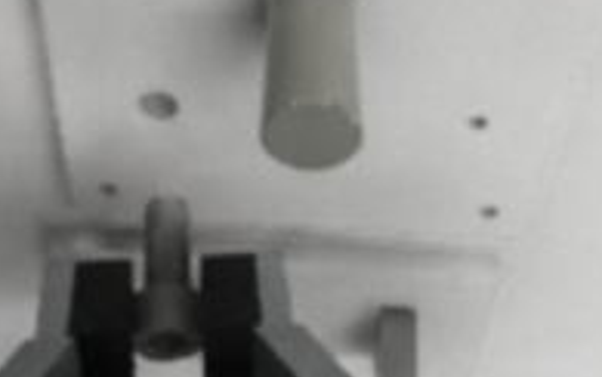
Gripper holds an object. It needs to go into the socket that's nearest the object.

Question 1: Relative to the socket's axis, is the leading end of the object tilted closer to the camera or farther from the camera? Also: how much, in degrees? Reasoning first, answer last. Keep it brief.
If it were straight, the object would be seen about 52° from end-on
It's seen about 53° from end-on
Its rear end leans 53 - 52 = 1° farther from the camera, so its leading end points closer to the camera
Answer: 1° closer
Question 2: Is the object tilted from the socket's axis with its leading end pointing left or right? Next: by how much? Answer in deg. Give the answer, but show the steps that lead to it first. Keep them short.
Leading end at x=167, y=207
20 mm back along its center line: x=167, y=300
If it were straight, that would be at x=152, y=297
The difference has a component of 15.8 px right
At about 5.67 px/mm, that's 15.8 / 5.67 = 2.8 mm
Its rear end leans asin(2.8 / 20) = 8° that way, so its leading end points left
Answer: 8° left
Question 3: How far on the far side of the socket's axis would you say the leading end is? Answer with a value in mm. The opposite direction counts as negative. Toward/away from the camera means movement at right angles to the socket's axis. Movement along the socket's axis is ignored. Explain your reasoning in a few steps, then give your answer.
Leading end at x=167, y=207, socket at x=158, y=106
Gap along the axis ≈ 28.9 mm
Pushed straight in, it lands at x=184, y=102
Its miss has a component of 8.7 px closer to the camera
Scale that way ≈ 3.24 px/mm
Offset = 8.7 / 3.24 = 2.7 mm
Answer: -2.7
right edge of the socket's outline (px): x=177, y=109
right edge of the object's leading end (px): x=188, y=208
